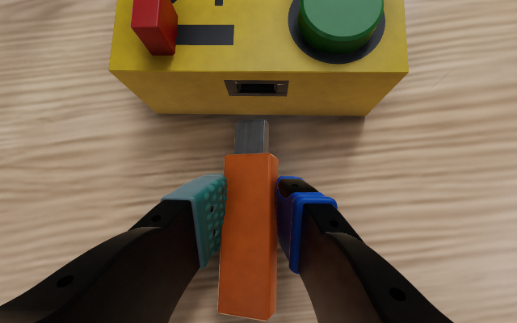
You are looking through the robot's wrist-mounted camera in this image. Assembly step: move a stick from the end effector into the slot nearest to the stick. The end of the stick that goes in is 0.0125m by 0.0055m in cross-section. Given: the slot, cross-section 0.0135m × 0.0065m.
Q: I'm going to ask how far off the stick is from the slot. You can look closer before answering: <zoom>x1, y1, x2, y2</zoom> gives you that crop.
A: <zoom>140, 30, 350, 240</zoom>
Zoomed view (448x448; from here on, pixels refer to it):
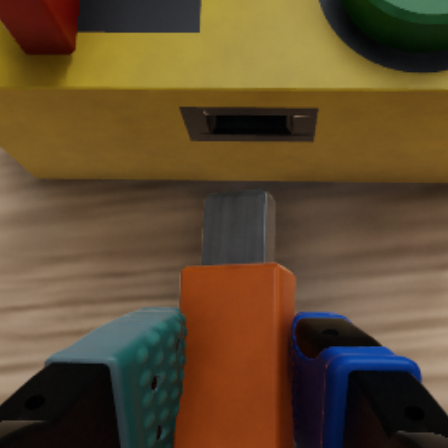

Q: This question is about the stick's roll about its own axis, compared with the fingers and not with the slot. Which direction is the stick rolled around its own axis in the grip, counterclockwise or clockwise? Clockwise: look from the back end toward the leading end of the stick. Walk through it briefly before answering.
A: Across its leading end, its midline runs from x=209, y=196 to x=271, y=191
Square in the fingers, that would run from x=206, y=193 to x=273, y=194
So it's rolled about 18° counterclockwise
Answer: Counterclockwise

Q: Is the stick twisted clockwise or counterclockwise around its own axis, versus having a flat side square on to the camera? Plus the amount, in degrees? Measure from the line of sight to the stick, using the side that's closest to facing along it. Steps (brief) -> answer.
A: Across its leading end, its midline runs from x=209, y=196 to x=271, y=191
Square to the camera, that would run from x=206, y=192 to x=273, y=195
So it's rolled about 22° counterclockwise
Answer: 22 degrees counterclockwise

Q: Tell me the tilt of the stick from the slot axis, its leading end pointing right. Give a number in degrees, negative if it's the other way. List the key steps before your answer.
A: Leading end at x=239, y=194
30 mm back along its center line: x=235, y=355
If it were straight, that would be at x=235, y=355
The difference has a component of 0.1 px left
At about 5.6 px/mm, that's 0.1 / 5.6 = 0.0 mm
Its back end leans asin(0.0 / 30) = 0° that way
Answer: 0

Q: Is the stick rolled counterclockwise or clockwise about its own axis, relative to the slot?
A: Counterclockwise

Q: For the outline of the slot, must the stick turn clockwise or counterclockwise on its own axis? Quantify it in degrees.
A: 19 degrees clockwise

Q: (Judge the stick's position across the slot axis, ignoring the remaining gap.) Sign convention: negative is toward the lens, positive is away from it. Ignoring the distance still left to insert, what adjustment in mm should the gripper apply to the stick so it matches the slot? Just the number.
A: -4.1

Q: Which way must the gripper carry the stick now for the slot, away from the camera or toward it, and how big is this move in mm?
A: Toward the camera, 4.1 mm.

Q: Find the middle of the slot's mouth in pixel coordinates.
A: x=250, y=125

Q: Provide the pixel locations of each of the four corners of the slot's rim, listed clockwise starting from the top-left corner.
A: x=208, y=116, x=290, y=116, x=289, y=134, x=212, y=133

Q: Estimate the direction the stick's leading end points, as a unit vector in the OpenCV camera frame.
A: [0.02, -0.99, 0.16]

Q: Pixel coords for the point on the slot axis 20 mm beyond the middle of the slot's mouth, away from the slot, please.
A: x=247, y=231

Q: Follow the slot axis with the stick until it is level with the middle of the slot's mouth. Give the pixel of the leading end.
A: x=241, y=134

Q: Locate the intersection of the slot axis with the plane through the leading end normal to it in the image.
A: x=248, y=187
